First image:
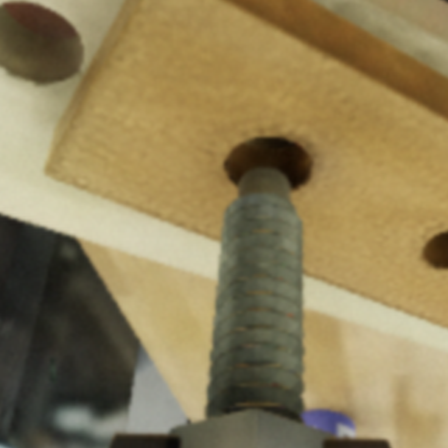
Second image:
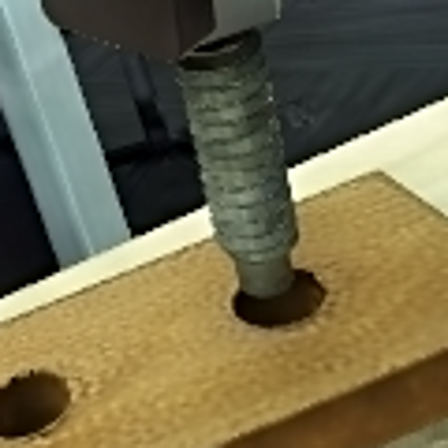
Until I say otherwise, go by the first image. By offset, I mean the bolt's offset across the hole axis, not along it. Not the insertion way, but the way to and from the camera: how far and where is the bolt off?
1.8 mm too far from the camera

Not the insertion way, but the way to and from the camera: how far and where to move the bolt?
1.8 mm closer to the camera

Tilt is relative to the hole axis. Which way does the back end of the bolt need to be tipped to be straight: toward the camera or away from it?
The back end needs to be tipped away from the camera.

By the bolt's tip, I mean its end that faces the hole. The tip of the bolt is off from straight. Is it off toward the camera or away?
away

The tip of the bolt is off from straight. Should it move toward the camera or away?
toward
